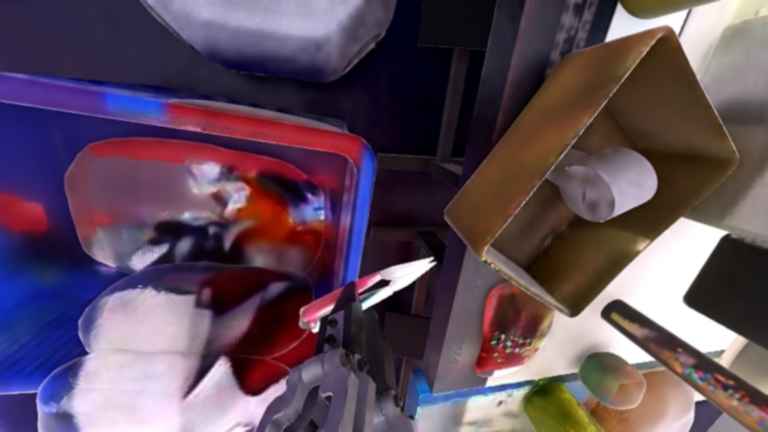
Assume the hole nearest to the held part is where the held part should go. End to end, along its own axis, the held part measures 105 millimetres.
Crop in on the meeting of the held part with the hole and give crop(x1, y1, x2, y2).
crop(340, 80, 640, 380)
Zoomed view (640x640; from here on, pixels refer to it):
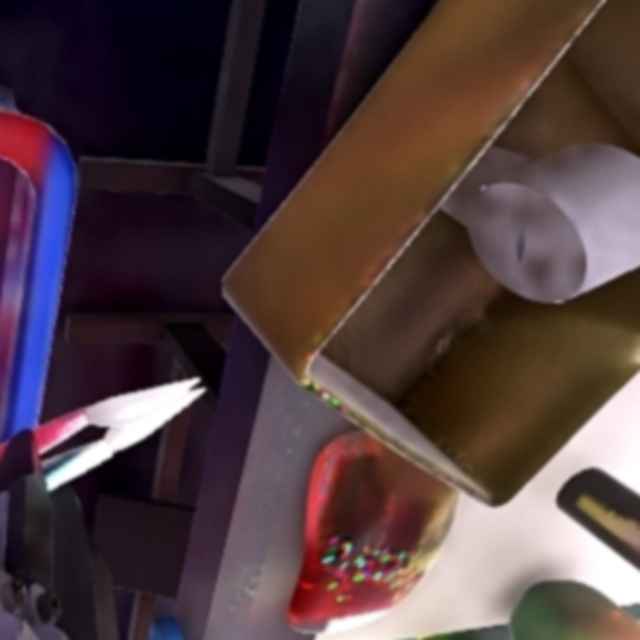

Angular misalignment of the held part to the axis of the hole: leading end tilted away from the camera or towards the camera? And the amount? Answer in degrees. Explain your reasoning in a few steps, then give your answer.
If it were straight, the held part would be seen about 83° from end-on
It's seen about 93° from end-on
Its rear end leans 93 - 83 = 10° away from the camera, so its leading end points towards the camera
Answer: 10 degrees towards

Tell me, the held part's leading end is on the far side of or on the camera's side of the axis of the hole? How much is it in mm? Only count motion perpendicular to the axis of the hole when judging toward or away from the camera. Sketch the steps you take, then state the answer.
Leading end at (202, 383), hole at (520, 243)
Gap along the axis ≈ 105.3 mm
Pushed straight in, it lands at (510, 238)
Its miss has a component of 6.0 px away from the camera
Scale that way ≈ 2.41 px/mm
Offset = 6.0 / 2.41 = 2.5 mm
Answer: 2.5 mm to the far side

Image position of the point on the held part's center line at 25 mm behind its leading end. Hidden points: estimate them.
(129, 419)

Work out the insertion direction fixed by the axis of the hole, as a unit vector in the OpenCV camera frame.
[0.91, -0.42, 0.02]

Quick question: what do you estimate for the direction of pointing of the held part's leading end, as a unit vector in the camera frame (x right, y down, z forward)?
[0.87, -0.46, -0.15]
